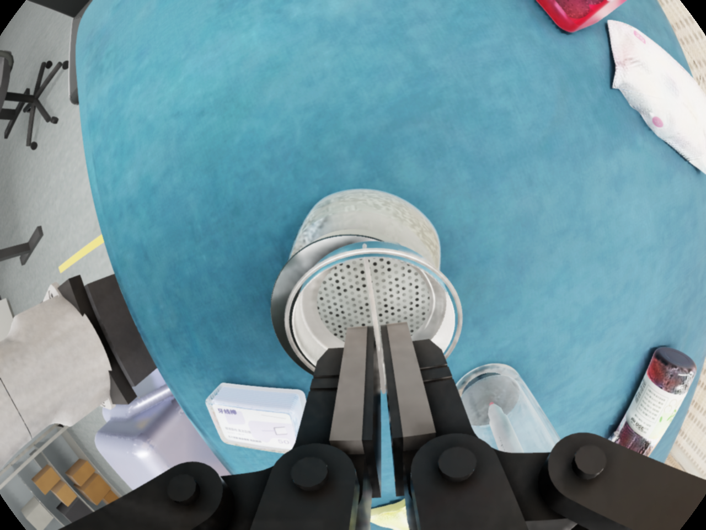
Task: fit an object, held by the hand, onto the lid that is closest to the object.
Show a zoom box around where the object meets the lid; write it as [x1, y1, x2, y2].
[180, 70, 590, 480]
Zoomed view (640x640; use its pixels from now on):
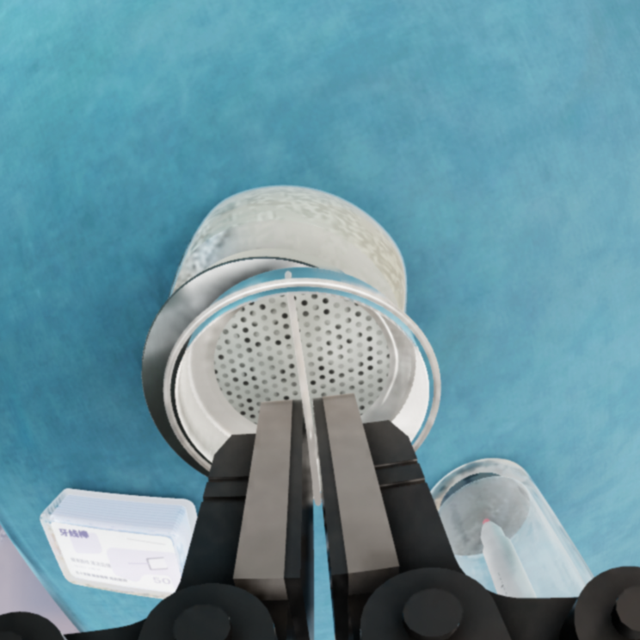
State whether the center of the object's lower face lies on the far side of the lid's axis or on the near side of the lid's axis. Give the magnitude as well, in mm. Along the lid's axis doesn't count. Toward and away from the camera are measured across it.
Near side, 12.0 mm
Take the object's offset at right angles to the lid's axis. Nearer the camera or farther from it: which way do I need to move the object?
Farther from it.
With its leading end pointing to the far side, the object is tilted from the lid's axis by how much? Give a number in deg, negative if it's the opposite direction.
-12
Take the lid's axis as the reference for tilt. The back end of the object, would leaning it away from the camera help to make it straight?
No
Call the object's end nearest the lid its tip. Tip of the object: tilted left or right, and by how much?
Left by 5°
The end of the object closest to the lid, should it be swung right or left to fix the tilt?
It should be swung right.
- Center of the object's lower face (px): (301, 368)
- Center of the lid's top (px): (265, 389)
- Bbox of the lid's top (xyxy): [140, 256, 396, 494]
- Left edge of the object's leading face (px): (195, 352)
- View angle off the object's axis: 34 deg
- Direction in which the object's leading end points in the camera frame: [0.05, -0.44, 0.90]
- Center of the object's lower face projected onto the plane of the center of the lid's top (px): (303, 348)
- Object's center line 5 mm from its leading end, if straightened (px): (301, 378)
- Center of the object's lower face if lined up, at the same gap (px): (259, 413)
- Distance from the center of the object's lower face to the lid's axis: 13.8 mm
